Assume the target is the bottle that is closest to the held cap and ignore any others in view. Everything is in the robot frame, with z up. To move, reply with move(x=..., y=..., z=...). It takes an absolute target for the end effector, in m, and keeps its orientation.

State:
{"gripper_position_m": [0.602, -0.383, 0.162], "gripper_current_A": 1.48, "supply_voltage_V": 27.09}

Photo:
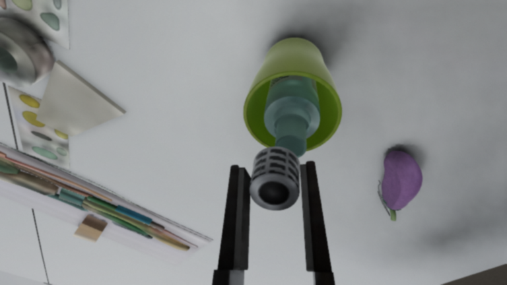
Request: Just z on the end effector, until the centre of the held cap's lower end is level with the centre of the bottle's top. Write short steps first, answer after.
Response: Now at [0.602, -0.383, 0.162]
Move by [0.000, 0.000, -0.017]
x: 0.602 + 0.000 = 0.602
y: -0.383 + 0.000 = -0.383
z: 0.162 - 0.017 = 0.145
Final answer: move(x=0.602, y=-0.383, z=0.145)
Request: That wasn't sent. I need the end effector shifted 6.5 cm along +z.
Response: move(x=0.602, y=-0.383, z=0.227)
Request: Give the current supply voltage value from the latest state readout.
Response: 27.09 V
